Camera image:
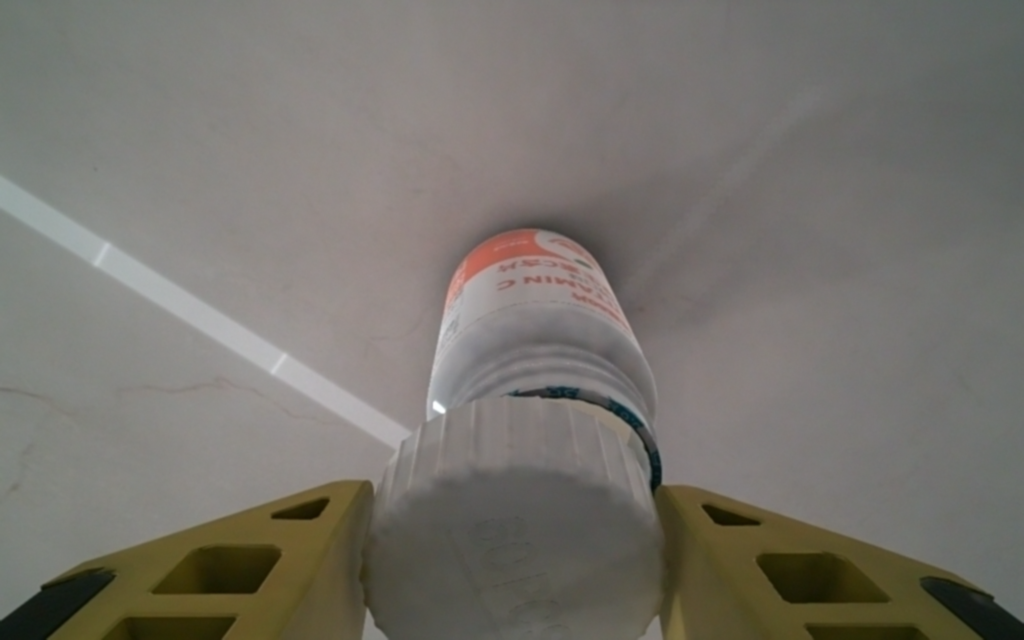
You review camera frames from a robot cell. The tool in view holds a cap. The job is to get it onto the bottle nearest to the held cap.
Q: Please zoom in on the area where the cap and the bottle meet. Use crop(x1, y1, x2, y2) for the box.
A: crop(150, 80, 710, 640)
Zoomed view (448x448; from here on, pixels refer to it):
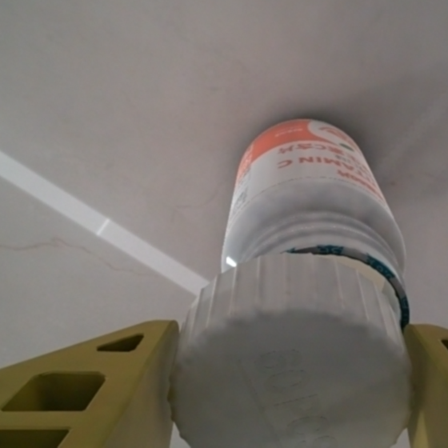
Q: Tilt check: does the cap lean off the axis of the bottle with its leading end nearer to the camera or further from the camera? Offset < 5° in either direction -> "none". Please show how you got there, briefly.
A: If it were straight, the cap would be seen about 40° from end-on
It's seen about 42° from end-on
Its rear end leans 42 - 40 = 2° further from the camera, so its leading end points nearer to the camera
Answer: none
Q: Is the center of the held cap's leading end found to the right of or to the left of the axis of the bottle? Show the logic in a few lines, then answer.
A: Leading end at (290, 344), bottle at (321, 324)
Gap along the axis ≈ 3.3 mm
Pushed straight on, it lands at (290, 333)
Its miss has a component of 32.0 px to the left
Scale that way ≈ 5.03 px/mm
Offset = 32.0 / 5.03 = 6.4 mm
Answer: left
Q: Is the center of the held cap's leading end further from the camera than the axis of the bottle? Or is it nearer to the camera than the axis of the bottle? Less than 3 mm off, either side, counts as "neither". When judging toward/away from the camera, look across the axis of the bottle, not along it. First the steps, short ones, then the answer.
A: Leading end at (290, 344), bottle at (321, 324)
Gap along the axis ≈ 3.3 mm
Pushed straight on, it lands at (290, 333)
Its miss has a component of 5.9 px further from the camera
Scale that way ≈ 4.06 px/mm
Offset = 5.9 / 4.06 = 1.5 mm
Answer: neither
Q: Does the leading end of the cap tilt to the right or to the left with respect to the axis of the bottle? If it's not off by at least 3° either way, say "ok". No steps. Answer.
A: ok
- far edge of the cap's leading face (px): (298, 422)
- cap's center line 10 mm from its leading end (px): (291, 383)
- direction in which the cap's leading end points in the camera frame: [-0.02, -0.42, 0.91]
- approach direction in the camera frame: [-0.02, -0.40, 0.92]
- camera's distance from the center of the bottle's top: 10.4 cm
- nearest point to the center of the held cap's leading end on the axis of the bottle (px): (322, 335)
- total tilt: 1°
